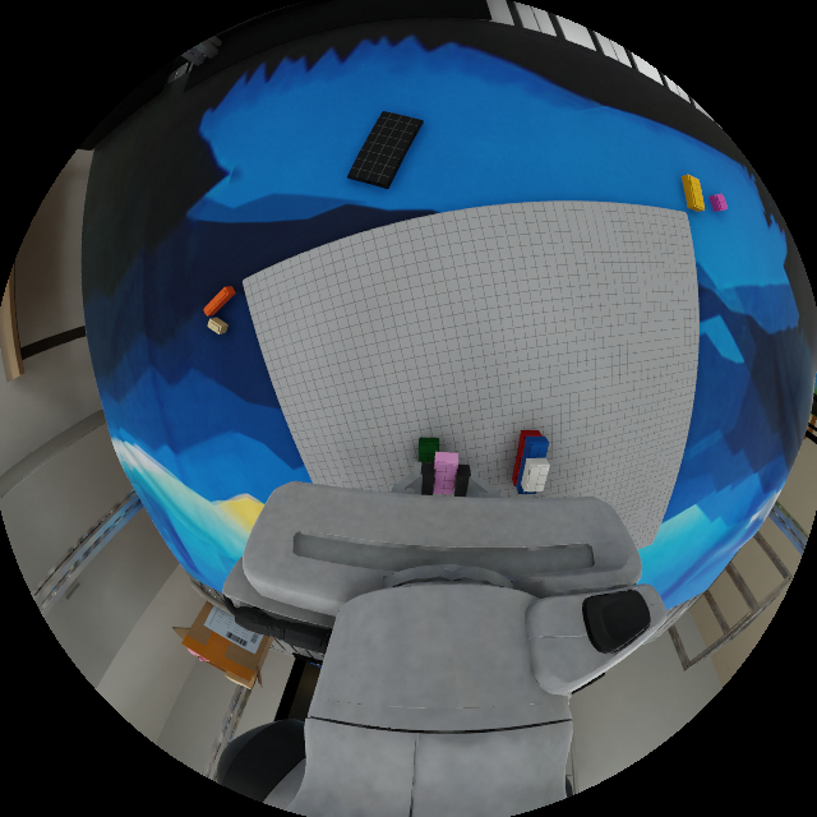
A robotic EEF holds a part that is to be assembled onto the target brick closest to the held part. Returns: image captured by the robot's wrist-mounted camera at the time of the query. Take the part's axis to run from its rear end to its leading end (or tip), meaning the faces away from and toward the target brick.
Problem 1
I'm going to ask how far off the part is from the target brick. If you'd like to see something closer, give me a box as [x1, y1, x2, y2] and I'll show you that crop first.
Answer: [400, 400, 530, 530]
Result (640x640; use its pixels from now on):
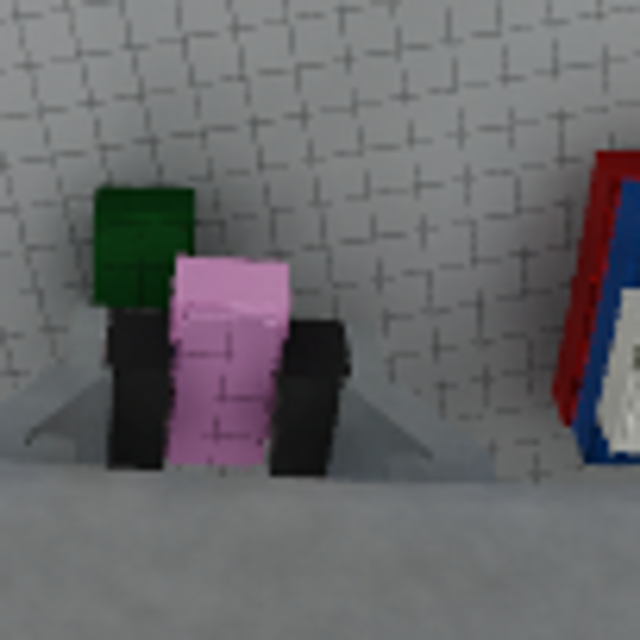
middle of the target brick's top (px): (141, 310)
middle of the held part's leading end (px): (221, 341)
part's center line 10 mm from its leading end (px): (221, 389)
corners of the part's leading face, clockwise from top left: (177, 255), (288, 263), (261, 419), (159, 412)
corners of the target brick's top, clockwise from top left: (97, 226), (189, 229), (182, 387), (96, 384)
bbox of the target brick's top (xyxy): [96, 226, 189, 387]
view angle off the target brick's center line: 33°
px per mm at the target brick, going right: 6.4
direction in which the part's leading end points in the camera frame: [0.10, -0.51, 0.85]
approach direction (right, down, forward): [0.10, -0.38, 0.92]
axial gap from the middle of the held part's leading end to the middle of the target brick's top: 12.9 mm
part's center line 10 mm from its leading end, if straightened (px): (222, 381)
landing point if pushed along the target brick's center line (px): (220, 294)
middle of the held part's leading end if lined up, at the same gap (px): (138, 357)

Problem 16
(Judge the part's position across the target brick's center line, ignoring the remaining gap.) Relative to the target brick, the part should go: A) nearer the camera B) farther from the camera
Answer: B

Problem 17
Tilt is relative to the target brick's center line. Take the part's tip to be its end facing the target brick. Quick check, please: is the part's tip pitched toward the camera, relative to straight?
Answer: Yes

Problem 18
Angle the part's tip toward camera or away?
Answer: away

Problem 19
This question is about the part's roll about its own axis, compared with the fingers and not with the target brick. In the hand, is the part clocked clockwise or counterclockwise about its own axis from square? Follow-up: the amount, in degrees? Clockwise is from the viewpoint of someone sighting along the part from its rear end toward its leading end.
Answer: clockwise, 1°

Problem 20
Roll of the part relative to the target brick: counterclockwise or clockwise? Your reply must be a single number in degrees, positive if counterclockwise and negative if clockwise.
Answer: -3

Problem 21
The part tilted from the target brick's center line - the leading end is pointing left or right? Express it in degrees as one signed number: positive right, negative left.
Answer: 0

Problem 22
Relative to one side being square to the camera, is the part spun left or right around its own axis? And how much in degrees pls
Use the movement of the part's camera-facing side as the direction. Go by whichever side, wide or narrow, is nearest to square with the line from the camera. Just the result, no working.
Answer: right, 6°
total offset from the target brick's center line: 12.7 mm
